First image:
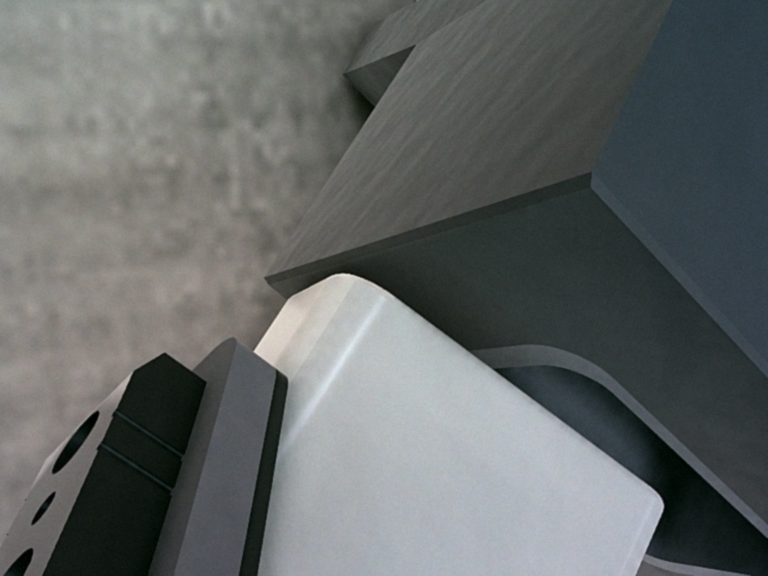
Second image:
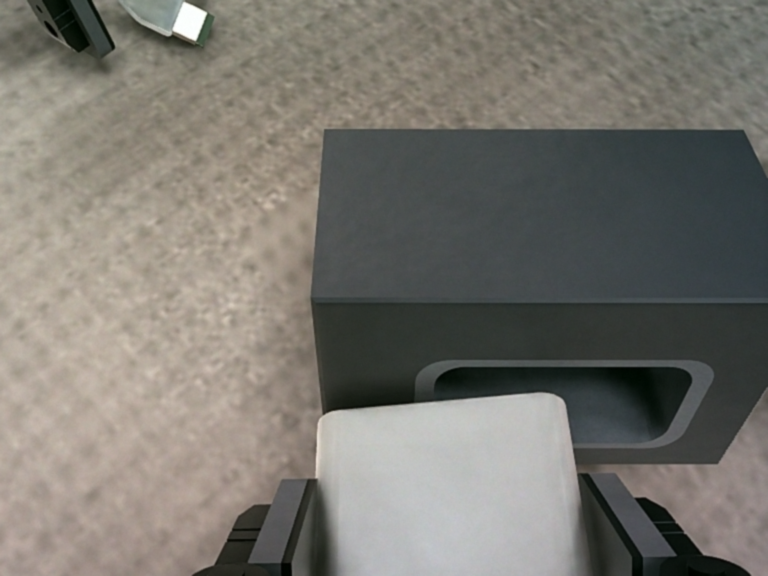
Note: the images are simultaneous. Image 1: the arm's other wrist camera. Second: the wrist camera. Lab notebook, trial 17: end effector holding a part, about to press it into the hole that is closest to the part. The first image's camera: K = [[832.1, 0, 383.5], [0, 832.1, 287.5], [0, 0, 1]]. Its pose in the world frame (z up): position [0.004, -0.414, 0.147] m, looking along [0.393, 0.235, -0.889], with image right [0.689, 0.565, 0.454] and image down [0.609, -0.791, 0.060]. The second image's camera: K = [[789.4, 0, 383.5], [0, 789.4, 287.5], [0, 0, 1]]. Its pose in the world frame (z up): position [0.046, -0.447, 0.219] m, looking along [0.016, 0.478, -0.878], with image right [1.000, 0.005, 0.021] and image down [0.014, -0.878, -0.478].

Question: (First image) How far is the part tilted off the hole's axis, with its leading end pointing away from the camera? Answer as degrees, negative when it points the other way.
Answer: -5
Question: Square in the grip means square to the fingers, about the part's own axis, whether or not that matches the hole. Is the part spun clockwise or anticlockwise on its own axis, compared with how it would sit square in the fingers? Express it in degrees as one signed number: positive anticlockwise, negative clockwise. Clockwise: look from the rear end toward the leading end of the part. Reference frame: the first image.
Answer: 8
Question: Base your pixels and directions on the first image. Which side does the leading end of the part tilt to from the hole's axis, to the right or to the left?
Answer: right
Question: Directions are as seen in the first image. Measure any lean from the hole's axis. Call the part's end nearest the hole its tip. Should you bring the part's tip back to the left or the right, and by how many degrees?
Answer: The left, 3°
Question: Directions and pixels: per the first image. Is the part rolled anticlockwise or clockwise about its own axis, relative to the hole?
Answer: anticlockwise
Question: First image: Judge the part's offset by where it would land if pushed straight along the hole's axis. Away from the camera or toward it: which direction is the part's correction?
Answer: Away from the camera.
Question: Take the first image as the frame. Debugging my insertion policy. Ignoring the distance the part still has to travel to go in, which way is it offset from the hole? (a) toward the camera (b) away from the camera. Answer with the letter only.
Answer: a
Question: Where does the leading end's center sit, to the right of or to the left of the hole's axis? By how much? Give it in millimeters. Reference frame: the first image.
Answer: left, 21 mm
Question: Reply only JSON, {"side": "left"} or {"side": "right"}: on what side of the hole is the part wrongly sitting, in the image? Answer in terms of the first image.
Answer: {"side": "left"}
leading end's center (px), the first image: (471, 397)
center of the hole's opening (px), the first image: (616, 478)
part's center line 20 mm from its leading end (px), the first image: (392, 541)
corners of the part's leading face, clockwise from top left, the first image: (281, 298), (352, 261), (686, 510), (554, 493)
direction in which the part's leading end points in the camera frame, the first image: [0.50, -0.80, 0.34]
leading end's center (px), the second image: (443, 429)
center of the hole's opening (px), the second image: (555, 407)
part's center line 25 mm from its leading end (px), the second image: (450, 550)
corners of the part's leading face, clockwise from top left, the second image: (311, 410), (565, 388), (563, 447), (340, 464)
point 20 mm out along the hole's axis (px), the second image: (571, 497)
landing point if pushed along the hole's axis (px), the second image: (443, 420)
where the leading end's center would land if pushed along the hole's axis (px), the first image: (478, 381)
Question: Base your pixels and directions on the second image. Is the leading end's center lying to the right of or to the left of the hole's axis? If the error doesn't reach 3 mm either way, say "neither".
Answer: left
